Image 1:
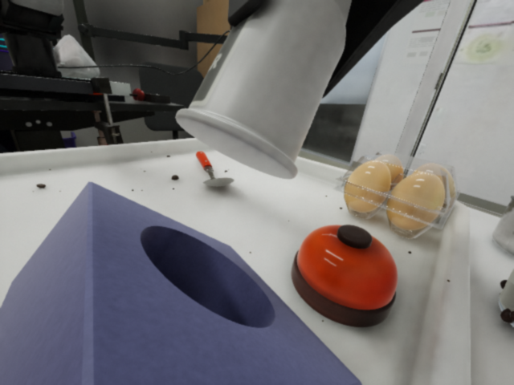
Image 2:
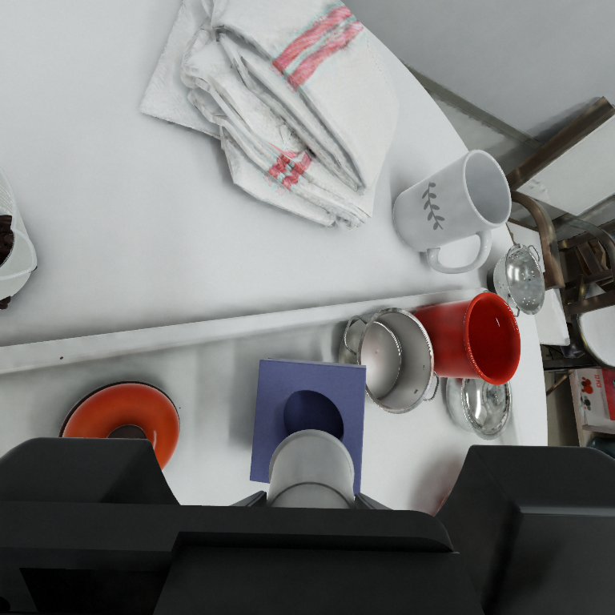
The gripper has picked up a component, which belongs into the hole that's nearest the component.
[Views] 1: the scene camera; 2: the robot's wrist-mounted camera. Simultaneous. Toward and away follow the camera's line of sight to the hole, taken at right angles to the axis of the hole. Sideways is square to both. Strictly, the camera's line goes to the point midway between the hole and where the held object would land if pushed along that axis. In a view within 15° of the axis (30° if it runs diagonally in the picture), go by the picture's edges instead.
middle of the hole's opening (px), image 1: [212, 268]
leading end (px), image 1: [236, 152]
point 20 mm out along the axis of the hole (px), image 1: [246, 219]
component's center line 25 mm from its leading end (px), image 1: [265, 91]
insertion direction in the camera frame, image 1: [-0.56, 0.82, -0.08]
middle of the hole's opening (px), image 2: [306, 428]
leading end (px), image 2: [311, 471]
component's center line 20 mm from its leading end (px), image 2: [311, 490]
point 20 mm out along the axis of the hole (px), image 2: [300, 436]
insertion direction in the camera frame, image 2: [0.17, 0.12, 0.98]
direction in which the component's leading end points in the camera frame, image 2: [0.02, 0.05, 1.00]
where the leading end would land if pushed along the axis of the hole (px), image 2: [320, 450]
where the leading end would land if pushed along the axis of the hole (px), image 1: [174, 239]
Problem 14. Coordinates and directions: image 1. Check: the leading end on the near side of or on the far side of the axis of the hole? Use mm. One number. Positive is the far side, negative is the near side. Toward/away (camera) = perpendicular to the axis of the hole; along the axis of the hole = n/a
+4.4
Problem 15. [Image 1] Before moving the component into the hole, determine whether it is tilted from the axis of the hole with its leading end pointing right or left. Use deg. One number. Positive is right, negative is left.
+9.3
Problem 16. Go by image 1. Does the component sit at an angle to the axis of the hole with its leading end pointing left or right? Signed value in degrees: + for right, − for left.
+9.3
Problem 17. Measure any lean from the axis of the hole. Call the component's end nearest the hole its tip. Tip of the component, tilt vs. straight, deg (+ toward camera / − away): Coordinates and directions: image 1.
-2.1°
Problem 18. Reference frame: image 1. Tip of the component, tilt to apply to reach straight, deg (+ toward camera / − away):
2.1°
